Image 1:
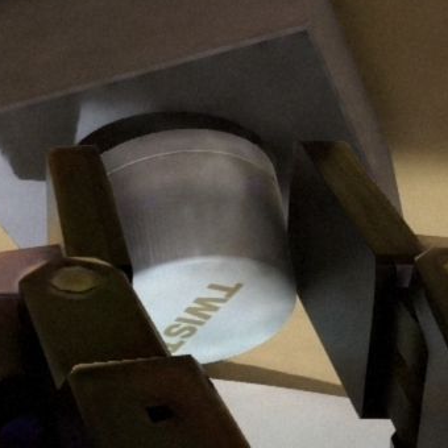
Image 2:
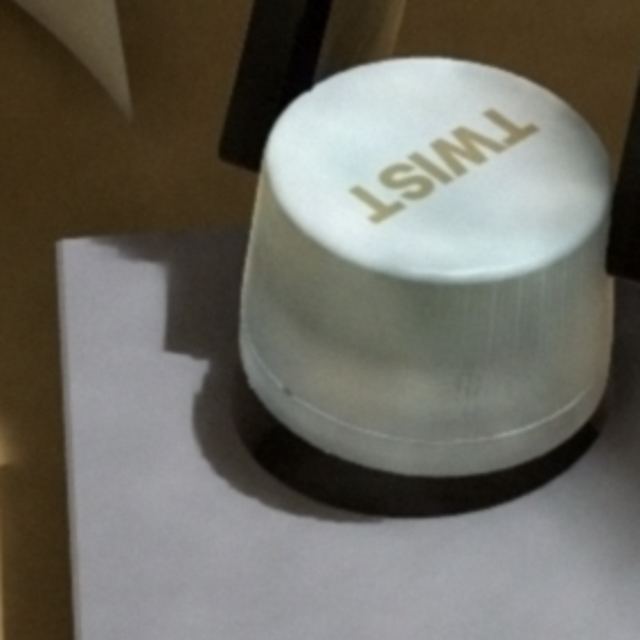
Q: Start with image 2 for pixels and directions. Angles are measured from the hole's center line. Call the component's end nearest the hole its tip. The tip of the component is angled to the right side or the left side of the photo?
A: It is angled to the left side.

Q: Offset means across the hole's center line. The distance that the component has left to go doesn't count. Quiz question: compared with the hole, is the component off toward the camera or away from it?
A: Away from it

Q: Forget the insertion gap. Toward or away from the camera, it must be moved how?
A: Toward the camera

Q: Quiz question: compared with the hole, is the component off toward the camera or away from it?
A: Away from it
